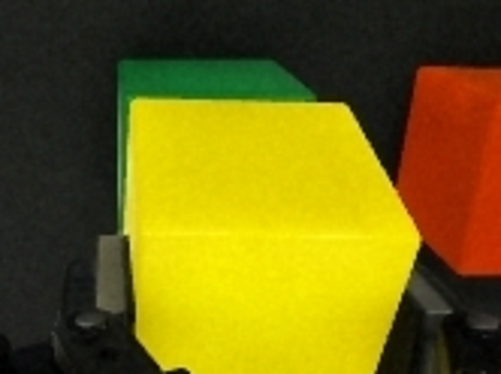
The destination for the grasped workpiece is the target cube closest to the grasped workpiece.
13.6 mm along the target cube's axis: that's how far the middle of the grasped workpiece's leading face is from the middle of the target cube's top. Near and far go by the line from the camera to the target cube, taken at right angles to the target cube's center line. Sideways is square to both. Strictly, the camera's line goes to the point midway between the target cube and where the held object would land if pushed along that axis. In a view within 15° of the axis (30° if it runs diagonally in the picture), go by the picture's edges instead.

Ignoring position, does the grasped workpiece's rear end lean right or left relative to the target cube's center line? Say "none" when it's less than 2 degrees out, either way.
left

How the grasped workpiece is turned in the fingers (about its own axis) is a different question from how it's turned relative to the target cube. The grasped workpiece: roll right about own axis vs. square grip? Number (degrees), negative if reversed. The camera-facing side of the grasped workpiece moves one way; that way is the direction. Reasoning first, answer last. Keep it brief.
Across its leading end, its midline runs from x=125, y=186 to x=326, y=190
Square in the fingers, that would run from x=125, y=188 to x=327, y=188
So it's rolled about 1° right
Answer: 1

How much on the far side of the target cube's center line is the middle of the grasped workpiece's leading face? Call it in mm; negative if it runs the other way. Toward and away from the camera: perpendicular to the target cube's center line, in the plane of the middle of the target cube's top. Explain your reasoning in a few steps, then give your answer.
Leading end at x=226, y=188, target cube at x=215, y=186
Gap along the axis ≈ 13.6 mm
Pushed straight on, it lands at x=218, y=170
Its miss has a component of 13.3 px towards the camera
Scale that way ≈ 3.53 px/mm
Offset = 13.3 / 3.53 = 3.8 mm
Answer: -3.8

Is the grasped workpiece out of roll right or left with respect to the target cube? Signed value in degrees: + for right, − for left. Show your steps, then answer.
Across its leading end, its midline runs from x=125, y=186 to x=326, y=190
Matched to the target cube, that would run from x=125, y=188 to x=327, y=188
So it's rolled about 1° right
Answer: 1

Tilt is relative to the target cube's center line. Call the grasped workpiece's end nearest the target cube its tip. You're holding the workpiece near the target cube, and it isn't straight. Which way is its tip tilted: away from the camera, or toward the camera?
toward

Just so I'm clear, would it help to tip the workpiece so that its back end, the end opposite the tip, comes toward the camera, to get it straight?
Yes

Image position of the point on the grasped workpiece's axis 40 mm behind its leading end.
x=253, y=301

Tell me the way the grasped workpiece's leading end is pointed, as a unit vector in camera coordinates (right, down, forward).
[-0.01, -0.59, 0.81]

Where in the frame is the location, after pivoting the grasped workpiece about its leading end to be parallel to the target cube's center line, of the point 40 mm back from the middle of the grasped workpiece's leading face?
x=260, y=259

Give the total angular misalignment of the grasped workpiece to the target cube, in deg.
14 degrees

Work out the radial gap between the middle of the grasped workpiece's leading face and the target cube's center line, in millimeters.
4.4 mm
